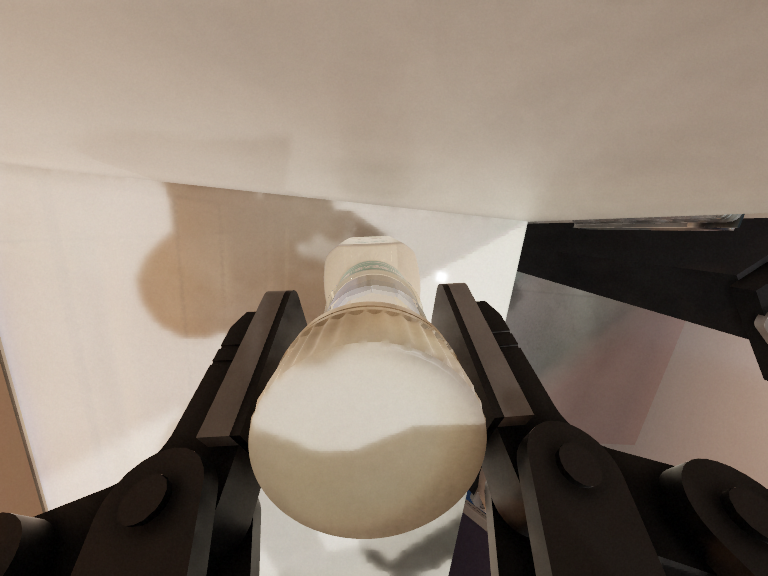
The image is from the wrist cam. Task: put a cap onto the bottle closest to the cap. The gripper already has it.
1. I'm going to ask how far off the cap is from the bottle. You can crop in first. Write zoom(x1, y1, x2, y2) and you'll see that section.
zoom(230, 230, 480, 480)
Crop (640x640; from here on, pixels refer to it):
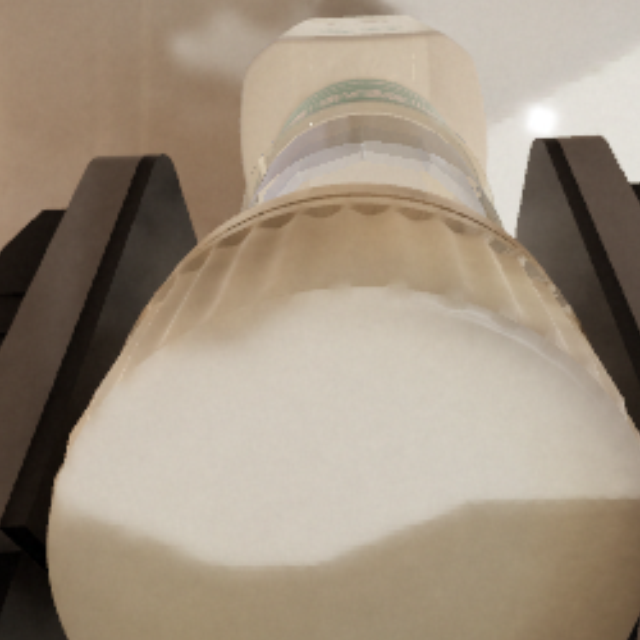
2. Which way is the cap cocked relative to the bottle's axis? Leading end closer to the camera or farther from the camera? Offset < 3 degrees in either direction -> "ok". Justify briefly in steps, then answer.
If it were straight, the cap would be seen about 35° from end-on
It's seen about 34° from end-on
Its tail end leans 35 - 34 = 1° closer to the camera, so its leading end points farther from the camera
Final answer: ok
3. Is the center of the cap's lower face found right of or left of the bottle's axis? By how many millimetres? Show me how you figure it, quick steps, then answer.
Leading end at (361, 393), bottle at (372, 276)
Gap along the axis ≈ 28.7 mm
Pushed straight on, it lands at (359, 265)
Its miss has a component of 12.8 px left
Scale that way ≈ 7.3 px/mm
Offset = 12.8 / 7.3 = 1.8 mm
Final answer: Left, 1.8 mm
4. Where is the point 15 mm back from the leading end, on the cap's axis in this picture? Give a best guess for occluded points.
(361, 521)
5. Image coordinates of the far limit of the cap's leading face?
(369, 575)
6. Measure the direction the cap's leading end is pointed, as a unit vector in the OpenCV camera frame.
[-0.05, -0.22, 0.97]
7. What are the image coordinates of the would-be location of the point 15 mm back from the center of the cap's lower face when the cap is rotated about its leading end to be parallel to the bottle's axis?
(363, 523)
